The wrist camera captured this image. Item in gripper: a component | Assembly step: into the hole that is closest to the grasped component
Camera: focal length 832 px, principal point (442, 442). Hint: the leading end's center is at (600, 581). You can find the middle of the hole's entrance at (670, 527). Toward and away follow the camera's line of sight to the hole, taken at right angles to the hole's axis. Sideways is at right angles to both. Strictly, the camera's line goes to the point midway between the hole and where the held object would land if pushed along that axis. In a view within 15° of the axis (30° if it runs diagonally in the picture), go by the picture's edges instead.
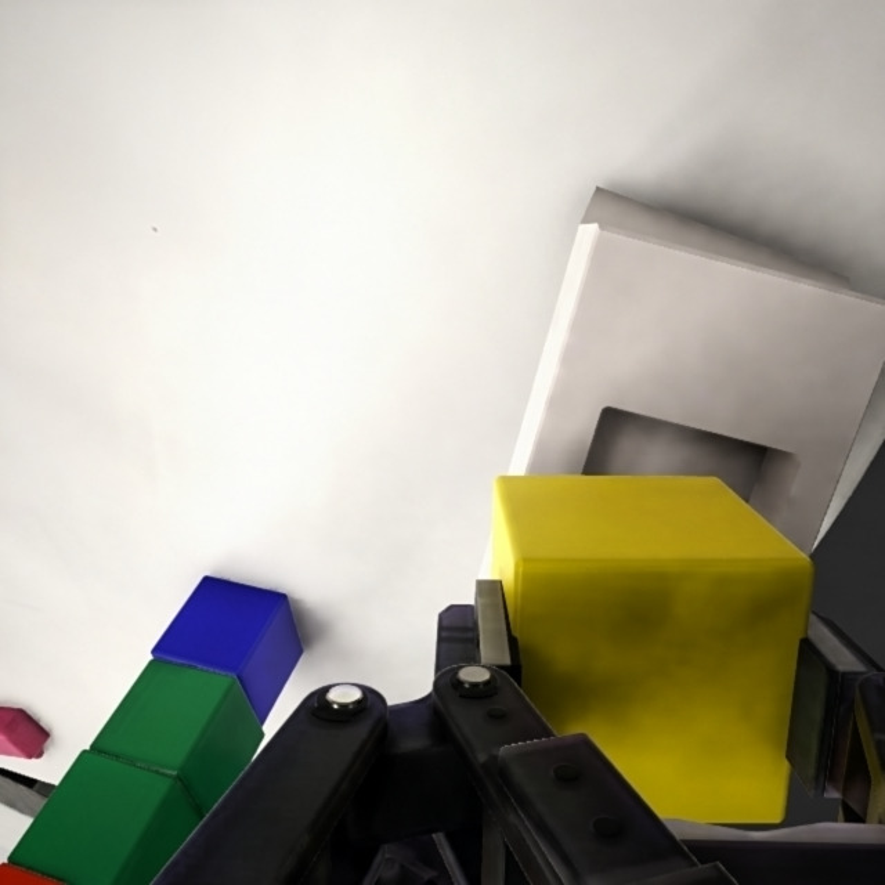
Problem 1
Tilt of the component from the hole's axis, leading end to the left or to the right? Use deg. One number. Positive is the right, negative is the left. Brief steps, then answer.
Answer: Leading end at (600, 581)
30 mm back along its center line: (628, 644)
If it were straight, that would be at (627, 645)
The difference has a component of 1.6 px to the right
At about 5.27 px/mm, that's 1.6 / 5.27 = 0.3 mm
Its tail end leans asin(0.3 / 30) = 1° that way, so its leading end points to the left
Answer: -1
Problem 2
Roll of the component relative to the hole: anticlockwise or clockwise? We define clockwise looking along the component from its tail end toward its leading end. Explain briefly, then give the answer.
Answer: Across its leading end, its midline runs from (490, 580) to (710, 582)
Matched to the hole, that would run from (494, 555) to (705, 607)
So it's rolled about 14° anticlockwise
Answer: Anticlockwise
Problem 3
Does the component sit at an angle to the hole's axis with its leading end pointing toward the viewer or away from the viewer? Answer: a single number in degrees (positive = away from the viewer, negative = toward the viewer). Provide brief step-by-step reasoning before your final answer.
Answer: If it were straight, the component would be seen about 25° from end-on
It's seen about 25° from end-on
Its tail end leans 25 - 25 = 0°
Answer: 0
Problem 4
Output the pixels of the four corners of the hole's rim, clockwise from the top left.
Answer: (602, 404), (804, 455), (733, 642), (543, 595)
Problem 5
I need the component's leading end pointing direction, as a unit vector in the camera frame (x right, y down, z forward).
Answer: [0.01, -0.24, 0.97]
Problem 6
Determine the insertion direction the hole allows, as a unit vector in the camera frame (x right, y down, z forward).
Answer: [0.01, -0.24, 0.97]
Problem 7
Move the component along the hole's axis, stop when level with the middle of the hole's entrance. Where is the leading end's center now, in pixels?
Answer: (587, 549)
